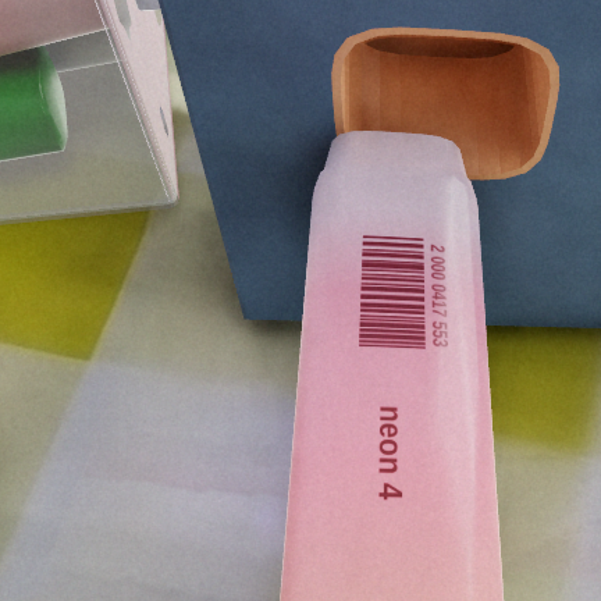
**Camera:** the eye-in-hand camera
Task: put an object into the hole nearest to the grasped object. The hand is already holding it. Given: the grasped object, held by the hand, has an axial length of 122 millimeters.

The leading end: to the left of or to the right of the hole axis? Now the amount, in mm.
Left, 8 mm
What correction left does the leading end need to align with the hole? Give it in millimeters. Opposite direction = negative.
-8
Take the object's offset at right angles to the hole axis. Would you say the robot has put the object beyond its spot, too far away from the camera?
Yes
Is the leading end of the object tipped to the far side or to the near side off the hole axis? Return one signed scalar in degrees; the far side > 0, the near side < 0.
5
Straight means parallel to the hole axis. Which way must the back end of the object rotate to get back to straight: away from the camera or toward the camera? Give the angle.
Away from the camera, 5°
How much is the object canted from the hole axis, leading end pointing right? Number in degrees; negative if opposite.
1
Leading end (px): (396, 166)
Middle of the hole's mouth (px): (445, 111)
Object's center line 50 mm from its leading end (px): (394, 408)
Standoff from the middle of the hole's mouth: 1 mm
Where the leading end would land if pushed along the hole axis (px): (396, 159)
